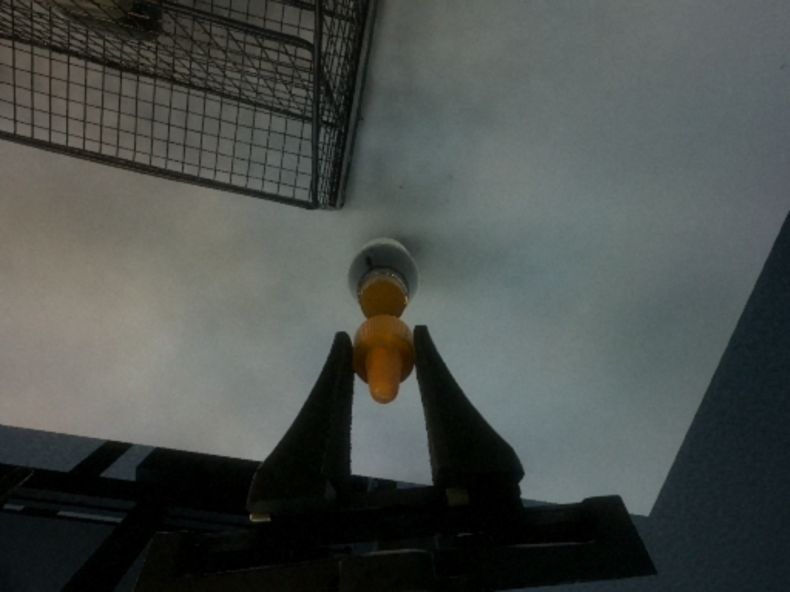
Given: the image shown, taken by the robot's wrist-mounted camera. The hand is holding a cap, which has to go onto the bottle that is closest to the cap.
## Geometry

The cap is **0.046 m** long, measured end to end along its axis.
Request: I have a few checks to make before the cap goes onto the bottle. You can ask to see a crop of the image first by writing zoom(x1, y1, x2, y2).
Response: zoom(290, 210, 500, 420)
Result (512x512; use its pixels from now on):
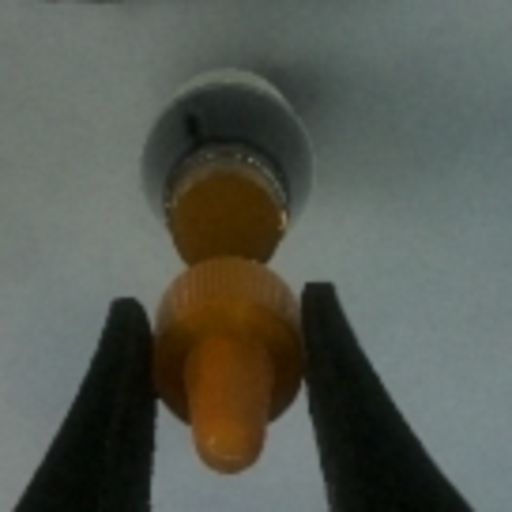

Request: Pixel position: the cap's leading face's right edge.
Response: (301, 323)

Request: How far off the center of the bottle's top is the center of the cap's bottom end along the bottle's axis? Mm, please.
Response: Hard to tell when looking along the axis: probably 9 to 28 mm. A look from the side would settle it.

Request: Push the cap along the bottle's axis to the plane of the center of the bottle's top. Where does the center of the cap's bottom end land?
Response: (228, 298)

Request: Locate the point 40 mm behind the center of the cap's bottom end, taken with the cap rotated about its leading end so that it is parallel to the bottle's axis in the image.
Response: (227, 415)

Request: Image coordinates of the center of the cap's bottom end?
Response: (228, 323)

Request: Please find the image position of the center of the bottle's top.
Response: (226, 228)

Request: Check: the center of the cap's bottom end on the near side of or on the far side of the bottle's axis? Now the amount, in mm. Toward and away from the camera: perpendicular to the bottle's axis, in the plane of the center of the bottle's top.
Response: far side, 16.9 mm

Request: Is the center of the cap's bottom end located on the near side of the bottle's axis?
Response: no

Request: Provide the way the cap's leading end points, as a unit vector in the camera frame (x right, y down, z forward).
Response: [-0.04, -0.32, 0.95]

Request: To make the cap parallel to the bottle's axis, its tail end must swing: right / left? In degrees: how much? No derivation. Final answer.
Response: 0 deg

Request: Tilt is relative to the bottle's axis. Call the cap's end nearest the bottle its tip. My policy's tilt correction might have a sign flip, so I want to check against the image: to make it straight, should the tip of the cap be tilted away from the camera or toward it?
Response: The tip should be tilted away from the camera.

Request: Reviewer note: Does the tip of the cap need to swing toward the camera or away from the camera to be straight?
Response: The tip needs to swing 5° away from the camera.

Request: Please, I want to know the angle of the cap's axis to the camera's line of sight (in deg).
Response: 27 deg
